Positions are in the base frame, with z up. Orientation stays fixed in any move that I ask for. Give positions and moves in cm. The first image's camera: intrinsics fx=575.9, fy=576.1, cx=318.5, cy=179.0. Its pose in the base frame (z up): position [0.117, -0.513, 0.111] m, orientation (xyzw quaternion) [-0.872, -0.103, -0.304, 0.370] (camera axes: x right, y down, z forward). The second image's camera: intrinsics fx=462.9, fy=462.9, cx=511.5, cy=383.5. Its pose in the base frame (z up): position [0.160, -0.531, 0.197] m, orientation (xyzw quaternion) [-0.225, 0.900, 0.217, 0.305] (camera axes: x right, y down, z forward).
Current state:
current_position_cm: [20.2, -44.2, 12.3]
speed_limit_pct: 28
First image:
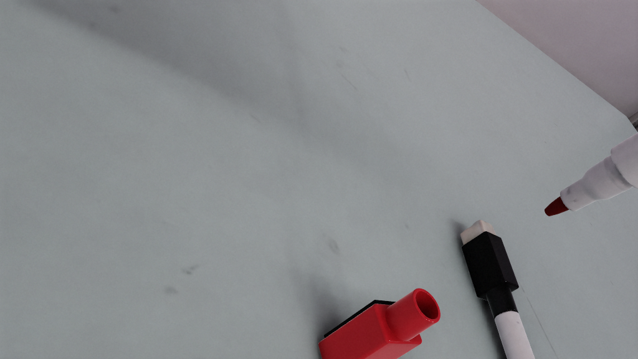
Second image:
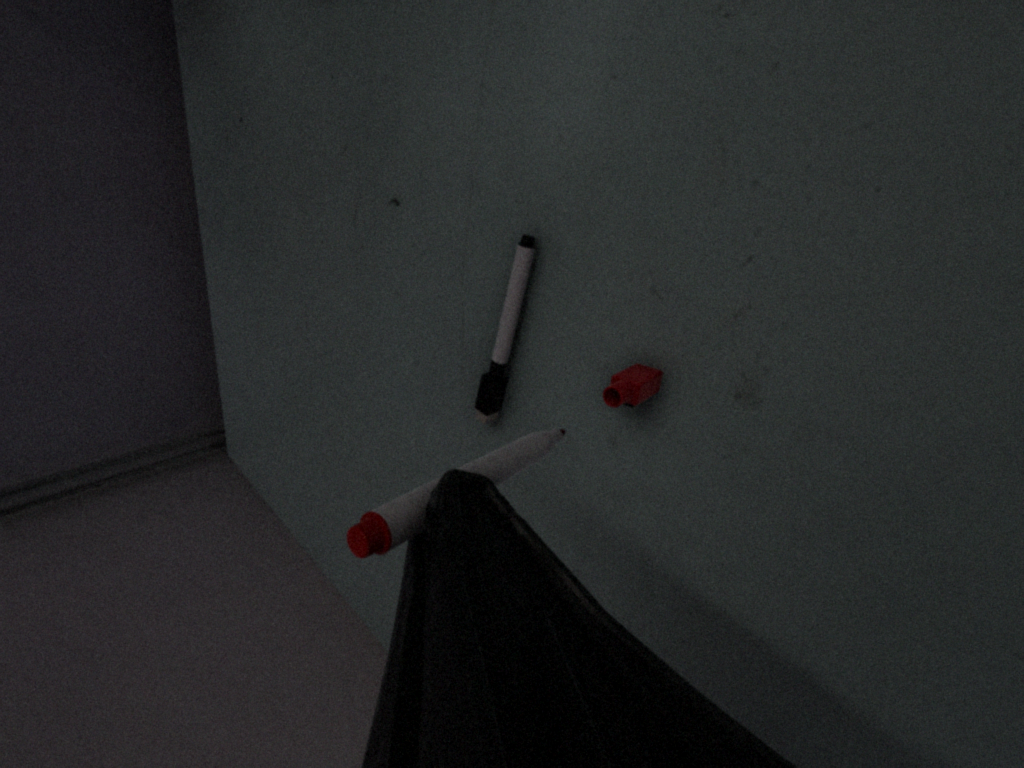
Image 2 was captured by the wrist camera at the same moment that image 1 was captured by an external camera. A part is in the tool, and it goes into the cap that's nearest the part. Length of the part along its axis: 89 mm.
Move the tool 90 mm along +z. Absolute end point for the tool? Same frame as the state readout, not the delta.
[20.2, -44.2, 21.3]
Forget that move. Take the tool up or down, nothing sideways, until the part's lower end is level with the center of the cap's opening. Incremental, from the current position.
[0.0, 0.0, -3.7]
